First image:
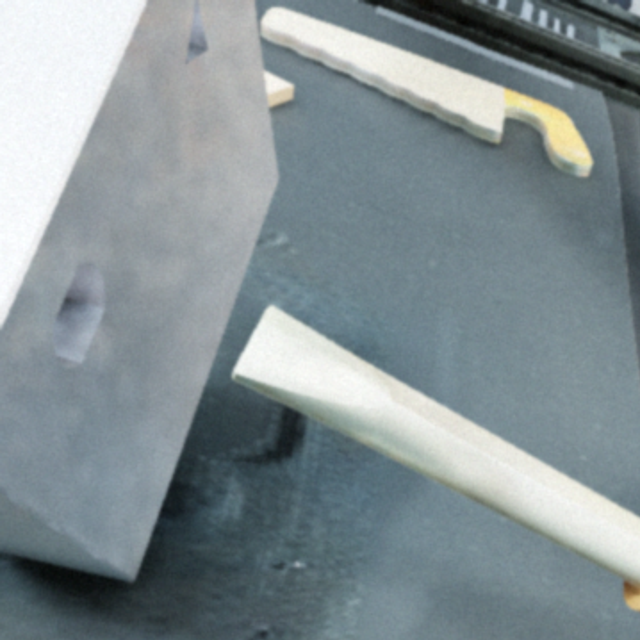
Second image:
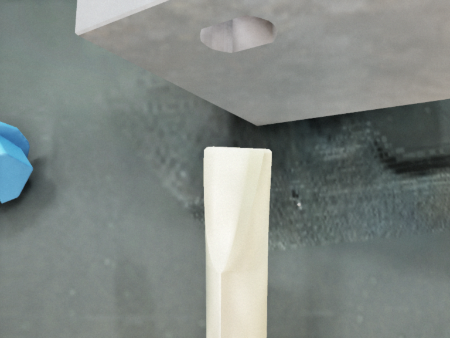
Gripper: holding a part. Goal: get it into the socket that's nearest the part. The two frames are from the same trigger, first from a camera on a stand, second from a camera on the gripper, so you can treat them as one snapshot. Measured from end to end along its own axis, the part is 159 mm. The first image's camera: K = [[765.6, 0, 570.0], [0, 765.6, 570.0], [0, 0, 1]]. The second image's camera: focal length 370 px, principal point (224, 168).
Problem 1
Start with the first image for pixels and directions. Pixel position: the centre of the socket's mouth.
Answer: (80, 316)

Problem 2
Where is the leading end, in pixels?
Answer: (249, 341)

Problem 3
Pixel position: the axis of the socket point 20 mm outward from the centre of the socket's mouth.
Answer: (225, 359)

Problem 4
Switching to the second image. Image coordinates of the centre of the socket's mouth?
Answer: (238, 35)

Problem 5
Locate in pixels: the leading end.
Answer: (236, 148)

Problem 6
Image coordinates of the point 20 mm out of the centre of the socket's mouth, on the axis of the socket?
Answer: (237, 135)

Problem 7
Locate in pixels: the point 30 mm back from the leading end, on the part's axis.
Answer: (236, 309)

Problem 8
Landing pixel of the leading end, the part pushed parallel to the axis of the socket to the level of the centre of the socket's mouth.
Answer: (237, 23)

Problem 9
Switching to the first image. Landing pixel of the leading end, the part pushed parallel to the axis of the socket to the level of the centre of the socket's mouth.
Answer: (76, 288)

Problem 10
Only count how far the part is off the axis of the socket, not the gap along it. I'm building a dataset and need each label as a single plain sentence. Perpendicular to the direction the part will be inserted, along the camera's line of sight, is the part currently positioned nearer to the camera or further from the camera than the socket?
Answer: It is positioned nearer to the camera.

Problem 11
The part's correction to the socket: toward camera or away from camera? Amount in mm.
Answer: Away from camera, 2.8 mm.

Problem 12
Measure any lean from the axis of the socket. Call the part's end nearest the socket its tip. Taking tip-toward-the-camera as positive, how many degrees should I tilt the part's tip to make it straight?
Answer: -10 degrees

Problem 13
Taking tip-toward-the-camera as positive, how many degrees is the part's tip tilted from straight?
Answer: 10 degrees

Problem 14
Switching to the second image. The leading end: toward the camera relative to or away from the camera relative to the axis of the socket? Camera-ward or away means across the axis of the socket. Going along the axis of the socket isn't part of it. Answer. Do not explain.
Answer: toward

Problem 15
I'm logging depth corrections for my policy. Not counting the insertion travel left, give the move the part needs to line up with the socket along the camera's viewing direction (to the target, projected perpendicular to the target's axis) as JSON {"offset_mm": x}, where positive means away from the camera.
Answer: {"offset_mm": 4.6}

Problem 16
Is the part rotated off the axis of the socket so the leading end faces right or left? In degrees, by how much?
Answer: 0°
